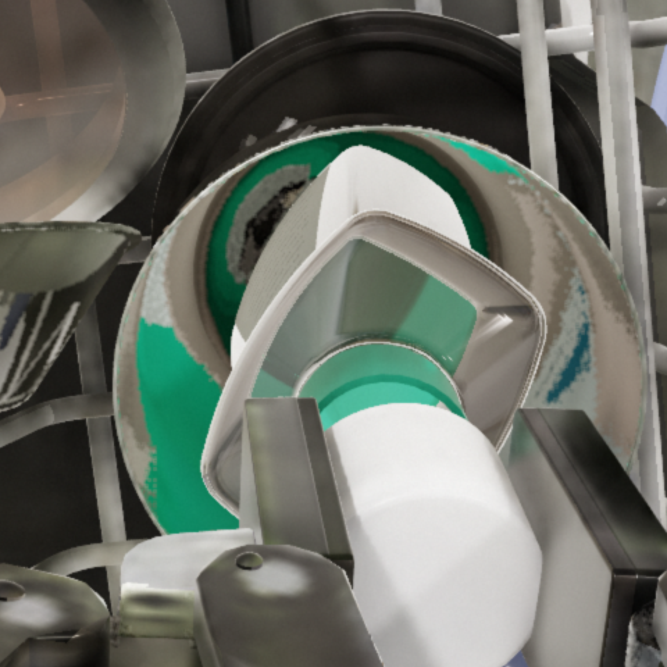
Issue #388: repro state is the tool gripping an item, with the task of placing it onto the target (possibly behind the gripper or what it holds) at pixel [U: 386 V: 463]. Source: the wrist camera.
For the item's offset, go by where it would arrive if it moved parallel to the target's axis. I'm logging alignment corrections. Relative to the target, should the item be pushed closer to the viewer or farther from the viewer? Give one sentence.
It should be pushed closer to the viewer.
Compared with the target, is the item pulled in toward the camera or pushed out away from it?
Pushed out
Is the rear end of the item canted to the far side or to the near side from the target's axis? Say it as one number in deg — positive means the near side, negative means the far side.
-13.2
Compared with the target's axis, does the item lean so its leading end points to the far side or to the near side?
Near side
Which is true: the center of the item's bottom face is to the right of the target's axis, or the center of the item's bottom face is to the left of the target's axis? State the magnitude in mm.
0.3 mm right
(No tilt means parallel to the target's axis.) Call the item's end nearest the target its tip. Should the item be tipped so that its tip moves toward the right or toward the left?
Its tip should move toward the right.
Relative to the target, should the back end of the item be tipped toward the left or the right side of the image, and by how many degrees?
Toward the left side, 3.2 degrees
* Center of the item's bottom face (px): [396, 501]
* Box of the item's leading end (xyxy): [285, 401, 507, 596]
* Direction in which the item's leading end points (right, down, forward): [-0.02, -0.38, 0.93]
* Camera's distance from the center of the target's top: 18.3 cm
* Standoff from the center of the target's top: 9.1 mm
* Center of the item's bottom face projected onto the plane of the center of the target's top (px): [391, 476]
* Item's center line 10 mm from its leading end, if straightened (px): [403, 532]
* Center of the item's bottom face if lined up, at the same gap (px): [391, 487]
